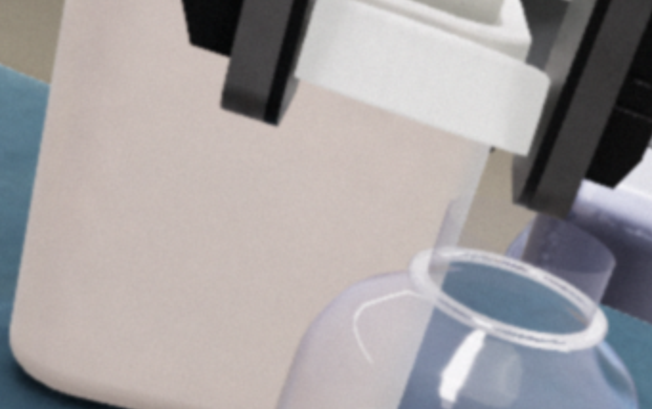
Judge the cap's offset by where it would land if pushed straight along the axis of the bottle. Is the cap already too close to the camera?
Yes

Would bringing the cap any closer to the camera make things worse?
Yes

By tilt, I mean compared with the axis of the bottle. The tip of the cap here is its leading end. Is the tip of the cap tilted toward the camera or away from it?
toward

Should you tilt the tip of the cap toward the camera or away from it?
away

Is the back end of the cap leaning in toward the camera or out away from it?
away

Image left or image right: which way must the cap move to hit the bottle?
Image right
